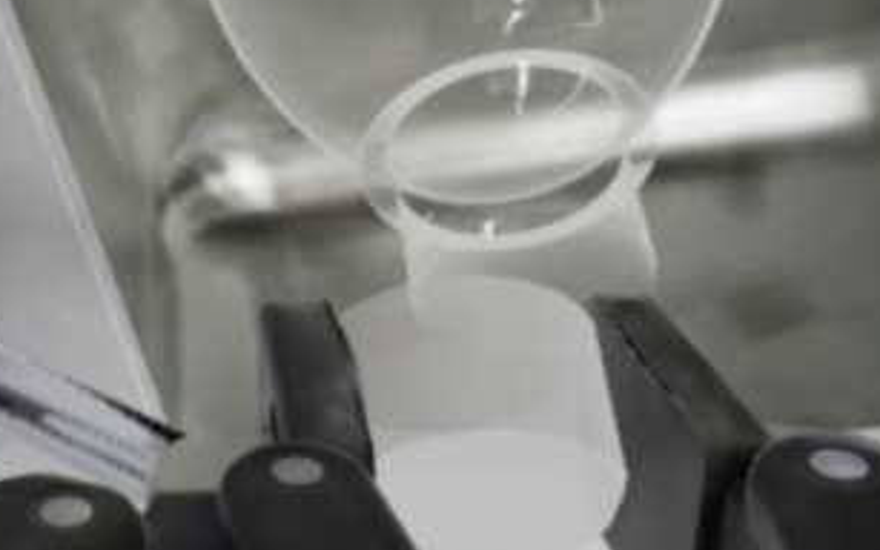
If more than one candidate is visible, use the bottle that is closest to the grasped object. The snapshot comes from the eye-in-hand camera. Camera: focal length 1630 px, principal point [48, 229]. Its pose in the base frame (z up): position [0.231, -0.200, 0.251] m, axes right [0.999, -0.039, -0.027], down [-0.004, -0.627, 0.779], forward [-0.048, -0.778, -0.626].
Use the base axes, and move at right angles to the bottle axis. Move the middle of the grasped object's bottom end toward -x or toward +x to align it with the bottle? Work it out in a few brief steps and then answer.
Move to the right ≈ 9.5 mm, along [0.97, 0.26, 0.00]
Move away from the viewer ≈ 3.0 mm, along [0.26, -0.97, 0.00]
x: 9.5 × 0.97 + 3.0 × 0.26 = 10.0 mm
Answer: +x
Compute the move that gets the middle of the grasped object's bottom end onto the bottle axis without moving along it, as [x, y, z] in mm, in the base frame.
[10.0, -0.4, 0.0]
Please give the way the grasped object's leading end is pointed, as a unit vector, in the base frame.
[0.00, 0.02, -1.00]
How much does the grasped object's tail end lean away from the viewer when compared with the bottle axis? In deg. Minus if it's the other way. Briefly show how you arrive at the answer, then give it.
If it were straight, the grasped object would be seen about 56° from end-on
It's seen about 58° from end-on
Its tail end leans 58 - 56 = 2° away from the viewer, so its leading end points toward the viewer
Answer: 2
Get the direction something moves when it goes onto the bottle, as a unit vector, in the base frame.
[0.00, 0.00, -1.00]
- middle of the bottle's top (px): [508, 165]
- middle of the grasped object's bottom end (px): [450, 359]
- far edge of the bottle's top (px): [520, 251]
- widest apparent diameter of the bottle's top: 301 px
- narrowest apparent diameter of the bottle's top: 185 px
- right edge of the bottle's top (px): [660, 138]
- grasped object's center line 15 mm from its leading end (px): [469, 487]
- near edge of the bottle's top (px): [494, 66]
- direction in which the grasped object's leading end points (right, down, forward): [0.03, -0.79, 0.61]
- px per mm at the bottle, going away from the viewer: 5.6
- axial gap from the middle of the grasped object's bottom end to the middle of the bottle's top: 27.1 mm
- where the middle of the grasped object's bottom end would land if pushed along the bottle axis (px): [420, 163]
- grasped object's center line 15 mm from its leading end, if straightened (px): [470, 485]
